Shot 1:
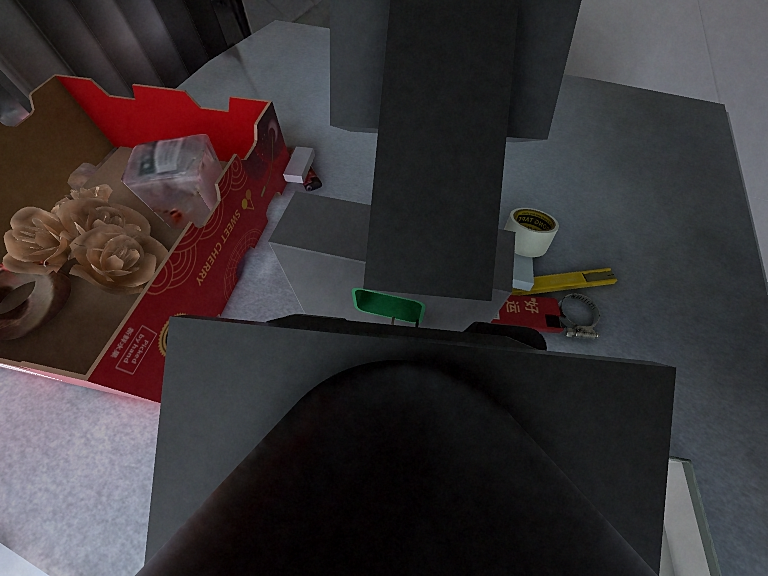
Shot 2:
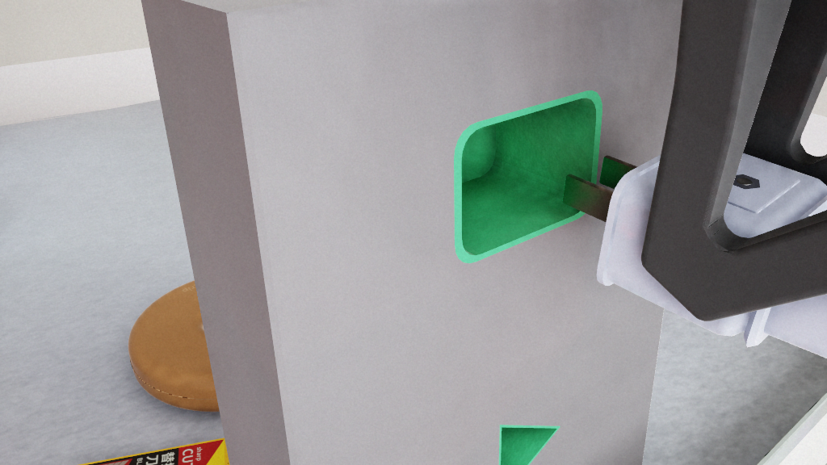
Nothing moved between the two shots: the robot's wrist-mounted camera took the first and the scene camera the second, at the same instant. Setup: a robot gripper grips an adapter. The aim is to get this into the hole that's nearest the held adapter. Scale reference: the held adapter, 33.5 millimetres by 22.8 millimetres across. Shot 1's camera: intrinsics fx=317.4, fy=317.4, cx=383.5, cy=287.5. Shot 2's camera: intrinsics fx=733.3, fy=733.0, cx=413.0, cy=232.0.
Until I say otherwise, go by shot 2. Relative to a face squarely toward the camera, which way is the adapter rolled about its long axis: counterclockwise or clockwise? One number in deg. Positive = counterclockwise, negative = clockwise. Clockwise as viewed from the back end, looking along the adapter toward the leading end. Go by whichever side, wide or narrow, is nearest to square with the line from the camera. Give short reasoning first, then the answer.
Across its leading end, its midline runs from [582, 191] to [586, 164]
Square to the camera, that would run from [578, 192] to [591, 163]
So it's rolled about 29° counterclockwise
So: 29

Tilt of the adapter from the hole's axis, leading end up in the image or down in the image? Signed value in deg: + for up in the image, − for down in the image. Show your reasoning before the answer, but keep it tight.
Leading end at [584, 178]
10 mm back along its center line: [627, 196]
If it were straight, that would be at [624, 192]
The difference has a component of 2.0 px down in the image
At about 5.24 px/mm, that's 2.0 / 5.24 = 0.4 mm
Its back end leans asin(0.4 / 10) = 2° that way, so its leading end points up in the image
So: 2

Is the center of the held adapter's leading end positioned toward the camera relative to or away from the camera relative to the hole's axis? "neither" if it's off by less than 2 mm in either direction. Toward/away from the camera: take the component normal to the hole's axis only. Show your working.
Shot 2: leading end at [584, 178], hole at [532, 175]
Shot 1: leading end at [405, 319], hole at [387, 306]
Let g be the gap along the axis, d the offset away from shot 2's camera, and s the offset downward in shot 2
s ≈ -3.1 mm
In shot 2 it looks 10.0 mm out along the axis: 0.77 g + 0.64 d + 0.01 s = 10.0
In shot 1 it looks 11.1 mm across the axis (right is positive): 0.93 d - 0.37 s = 11.1
Solving: g = 4.1 mm, d = 10.7 mm
So: Away

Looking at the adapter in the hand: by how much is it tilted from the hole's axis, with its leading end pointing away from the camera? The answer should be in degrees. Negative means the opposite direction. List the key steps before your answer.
Leading end at [584, 178]
10 mm back along its center line: [627, 196]
If it were straight, that would be at [624, 192]
The difference has a component of 4.3 px away from the camera
At about 2.87 px/mm, that's 4.3 / 2.87 = 1.5 mm
Its back end leans asin(1.5 / 10) = 9° that way, so its leading end points toward the camera
So: -9

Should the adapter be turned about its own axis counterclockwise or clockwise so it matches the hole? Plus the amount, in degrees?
0 degrees
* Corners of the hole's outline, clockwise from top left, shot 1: [354, 288], [422, 303], [418, 323], [357, 309]
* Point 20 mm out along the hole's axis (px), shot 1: [378, 340]
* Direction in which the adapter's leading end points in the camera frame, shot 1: [0.13, -0.91, 0.40]
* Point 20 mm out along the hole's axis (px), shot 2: [613, 206]
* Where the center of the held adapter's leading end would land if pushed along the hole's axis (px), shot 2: [568, 172]
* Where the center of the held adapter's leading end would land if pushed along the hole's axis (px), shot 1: [407, 312]
